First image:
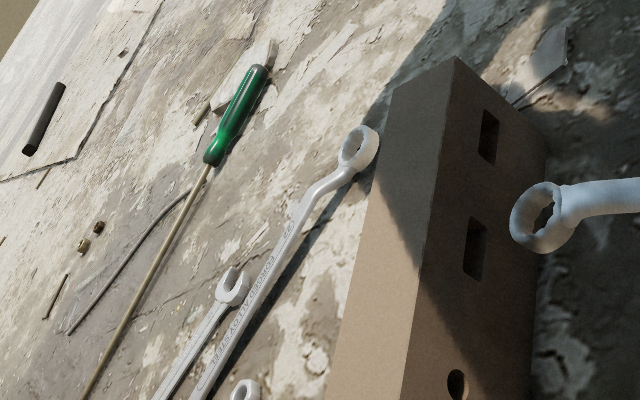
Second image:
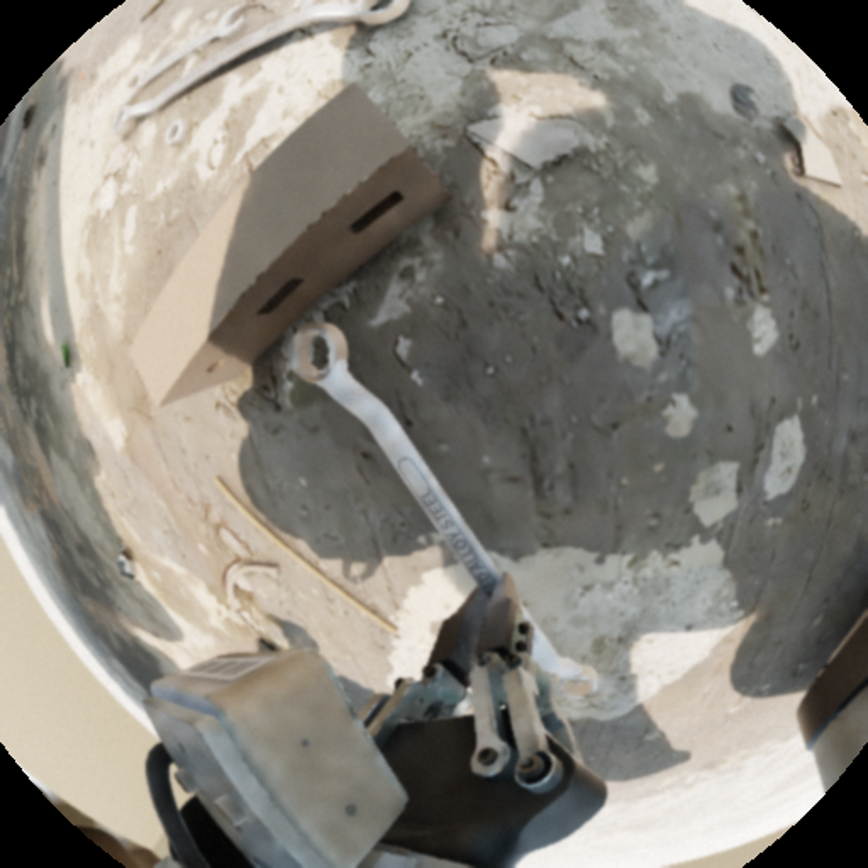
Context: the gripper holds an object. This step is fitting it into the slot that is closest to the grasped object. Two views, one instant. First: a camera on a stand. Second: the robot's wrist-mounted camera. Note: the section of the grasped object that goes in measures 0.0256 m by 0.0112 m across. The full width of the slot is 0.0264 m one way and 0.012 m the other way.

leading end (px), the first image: (517, 229)
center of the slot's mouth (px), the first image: (475, 248)
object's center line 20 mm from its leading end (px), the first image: (559, 210)
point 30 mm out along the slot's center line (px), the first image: (538, 230)
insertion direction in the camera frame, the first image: [-0.64, 0.28, 0.72]
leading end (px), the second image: (304, 329)
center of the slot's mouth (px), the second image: (279, 296)
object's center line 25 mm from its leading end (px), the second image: (332, 374)
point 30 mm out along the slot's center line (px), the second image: (312, 348)
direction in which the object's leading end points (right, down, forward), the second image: [-0.55, -0.83, -0.04]
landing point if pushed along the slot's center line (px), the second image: (282, 293)
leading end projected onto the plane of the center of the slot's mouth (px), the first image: (474, 242)
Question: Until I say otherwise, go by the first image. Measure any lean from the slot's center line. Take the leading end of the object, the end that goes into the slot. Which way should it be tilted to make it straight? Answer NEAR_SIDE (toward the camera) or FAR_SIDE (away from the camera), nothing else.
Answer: NEAR_SIDE
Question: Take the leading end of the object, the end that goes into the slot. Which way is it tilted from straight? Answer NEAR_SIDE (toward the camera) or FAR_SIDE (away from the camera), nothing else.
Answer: FAR_SIDE
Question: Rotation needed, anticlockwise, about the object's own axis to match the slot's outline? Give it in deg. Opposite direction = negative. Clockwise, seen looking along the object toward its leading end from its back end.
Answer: -1.7
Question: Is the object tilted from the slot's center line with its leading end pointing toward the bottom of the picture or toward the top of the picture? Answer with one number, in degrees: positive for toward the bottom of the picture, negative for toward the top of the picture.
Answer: 6.6
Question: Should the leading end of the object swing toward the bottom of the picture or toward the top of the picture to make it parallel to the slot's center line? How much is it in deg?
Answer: 6.6° up
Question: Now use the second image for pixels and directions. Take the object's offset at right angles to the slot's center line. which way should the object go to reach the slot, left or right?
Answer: left
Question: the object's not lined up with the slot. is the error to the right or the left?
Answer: to the right
